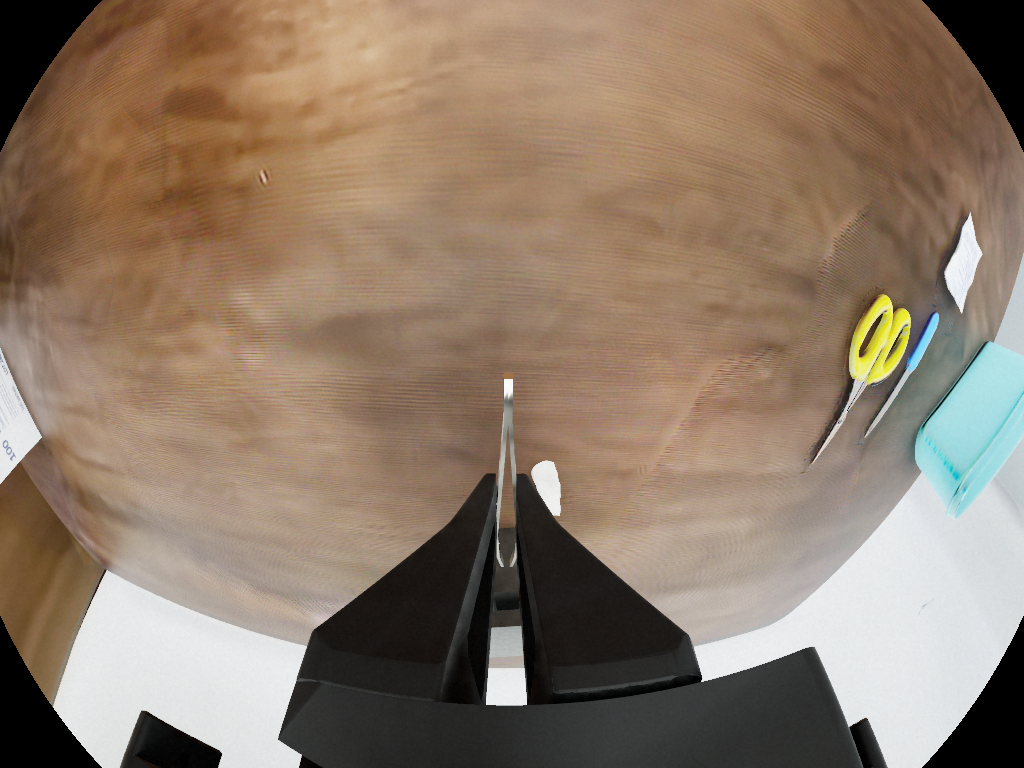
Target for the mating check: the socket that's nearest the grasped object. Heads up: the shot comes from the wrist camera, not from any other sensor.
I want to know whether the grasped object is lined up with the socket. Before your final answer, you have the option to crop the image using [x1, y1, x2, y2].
[440, 510, 570, 640]
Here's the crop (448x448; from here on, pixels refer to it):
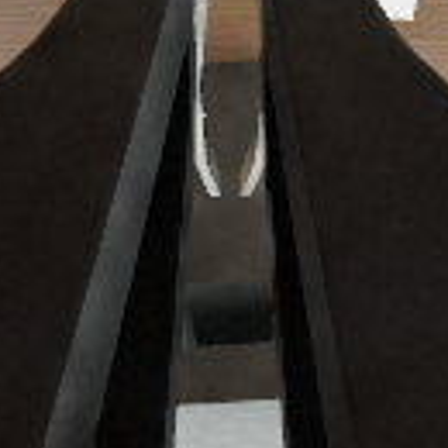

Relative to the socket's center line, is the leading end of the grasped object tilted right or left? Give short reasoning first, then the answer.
Leading end at (230, 185)
30 mm back along its center line: (230, 25)
If it were straight, that would be at (212, 20)
The difference has a component of 17.4 px right
At about 11.14 px/mm, that's 17.4 / 11.14 = 1.6 mm
Its rear end leans asin(1.6 / 30) = 3° that way, so its leading end points left
Final answer: Left

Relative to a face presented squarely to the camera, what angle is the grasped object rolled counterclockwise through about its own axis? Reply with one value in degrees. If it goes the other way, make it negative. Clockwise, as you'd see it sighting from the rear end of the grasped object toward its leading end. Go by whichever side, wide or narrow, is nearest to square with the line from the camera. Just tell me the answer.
1

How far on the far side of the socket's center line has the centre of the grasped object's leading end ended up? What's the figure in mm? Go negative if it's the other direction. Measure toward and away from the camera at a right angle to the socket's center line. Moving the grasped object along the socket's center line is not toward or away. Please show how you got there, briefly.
Leading end at (230, 185), socket at (228, 312)
Gap along the axis ≈ 29.9 mm
Pushed straight in, it lands at (243, 301)
Its miss has a component of 9.8 px away from the camera
Scale that way ≈ 6.97 px/mm
Offset = 9.8 / 6.97 = 1.4 mm
Final answer: 1.4

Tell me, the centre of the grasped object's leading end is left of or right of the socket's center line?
Right

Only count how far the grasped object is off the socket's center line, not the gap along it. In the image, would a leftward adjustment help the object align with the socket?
Yes

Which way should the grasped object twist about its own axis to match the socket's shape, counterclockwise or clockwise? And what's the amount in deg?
Counterclockwise, 2 deg

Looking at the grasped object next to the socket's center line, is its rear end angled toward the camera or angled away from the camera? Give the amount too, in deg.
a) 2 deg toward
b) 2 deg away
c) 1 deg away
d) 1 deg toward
a
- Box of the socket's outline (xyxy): [184, 278, 274, 347]
